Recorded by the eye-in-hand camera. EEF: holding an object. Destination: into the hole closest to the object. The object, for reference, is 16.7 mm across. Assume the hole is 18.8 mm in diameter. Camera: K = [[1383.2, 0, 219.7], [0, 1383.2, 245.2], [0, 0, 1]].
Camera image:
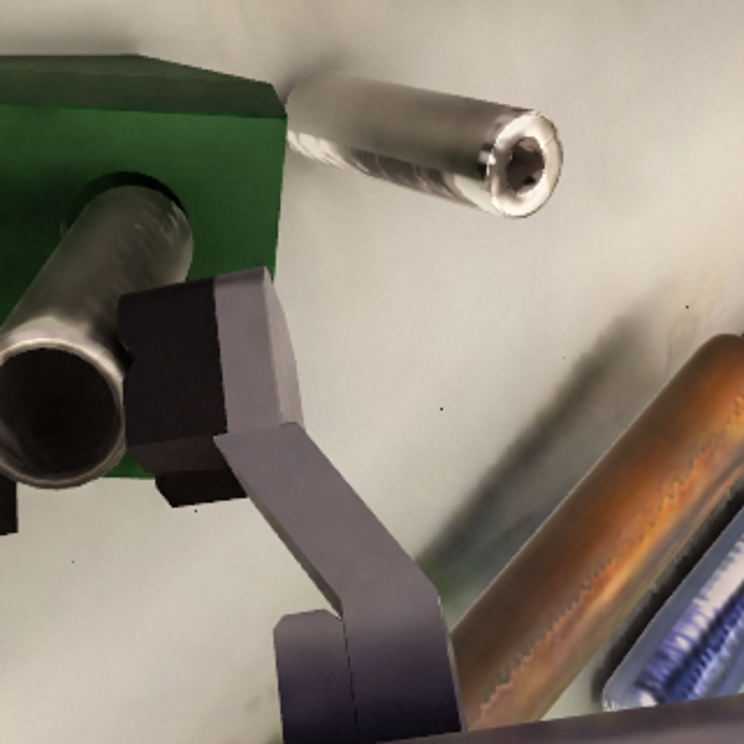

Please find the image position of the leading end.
(133, 242)
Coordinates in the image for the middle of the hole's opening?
(125, 234)
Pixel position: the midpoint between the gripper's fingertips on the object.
(61, 320)
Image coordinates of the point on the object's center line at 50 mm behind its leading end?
(72, 367)
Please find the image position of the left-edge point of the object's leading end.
(73, 240)
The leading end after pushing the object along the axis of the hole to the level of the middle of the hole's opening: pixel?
(133, 221)
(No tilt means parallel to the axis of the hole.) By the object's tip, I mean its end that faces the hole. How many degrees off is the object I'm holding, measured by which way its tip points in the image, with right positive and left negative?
7.5°
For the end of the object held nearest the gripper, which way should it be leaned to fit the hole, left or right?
right
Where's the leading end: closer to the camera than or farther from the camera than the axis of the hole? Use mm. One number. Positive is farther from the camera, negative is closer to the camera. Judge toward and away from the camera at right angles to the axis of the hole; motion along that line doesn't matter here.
-1.9
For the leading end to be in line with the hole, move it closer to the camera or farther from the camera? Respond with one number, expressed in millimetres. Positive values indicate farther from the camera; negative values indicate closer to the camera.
1.9
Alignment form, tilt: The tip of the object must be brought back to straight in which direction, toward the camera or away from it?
The tip must be brought back 2.6° toward the camera.
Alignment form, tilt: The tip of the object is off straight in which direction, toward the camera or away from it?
The tip is off straight by 2.6° away from the camera.
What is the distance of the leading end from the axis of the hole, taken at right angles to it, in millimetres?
2.2 mm
